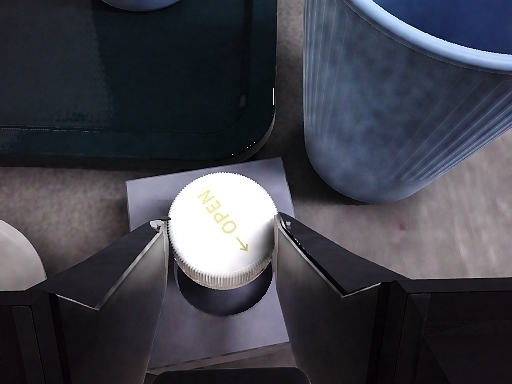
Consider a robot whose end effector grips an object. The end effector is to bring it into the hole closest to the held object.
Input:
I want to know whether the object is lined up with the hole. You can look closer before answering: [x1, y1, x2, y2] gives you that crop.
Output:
[90, 160, 300, 370]
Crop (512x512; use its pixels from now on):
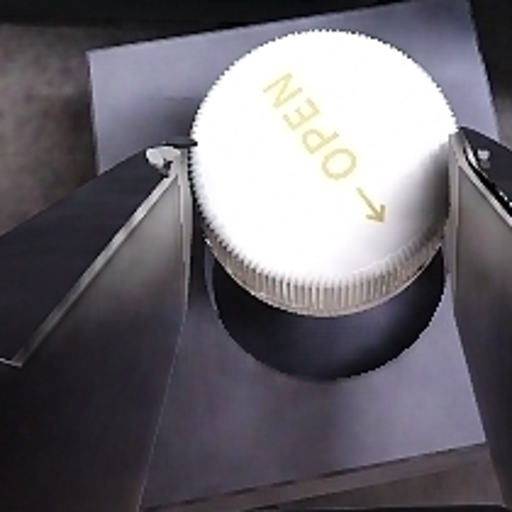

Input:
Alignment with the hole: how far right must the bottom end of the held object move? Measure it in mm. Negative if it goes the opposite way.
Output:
0

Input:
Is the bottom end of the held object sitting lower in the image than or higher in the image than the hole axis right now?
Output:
higher

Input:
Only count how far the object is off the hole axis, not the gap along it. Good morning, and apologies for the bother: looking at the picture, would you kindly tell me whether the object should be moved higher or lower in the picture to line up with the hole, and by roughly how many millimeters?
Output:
Lower, by 4 mm
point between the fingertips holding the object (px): (326, 184)
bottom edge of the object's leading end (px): (323, 317)

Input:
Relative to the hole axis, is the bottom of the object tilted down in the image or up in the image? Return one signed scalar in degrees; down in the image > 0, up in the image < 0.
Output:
0
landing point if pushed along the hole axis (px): (329, 223)
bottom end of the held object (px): (326, 192)
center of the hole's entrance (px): (327, 255)
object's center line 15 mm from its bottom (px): (325, 151)

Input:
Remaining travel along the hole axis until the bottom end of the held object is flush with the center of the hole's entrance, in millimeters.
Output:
Unclear from nearly end-on: probably 2 to 19 mm. A look from the side would settle it.
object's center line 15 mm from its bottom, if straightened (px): (322, 151)
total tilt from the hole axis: 1°
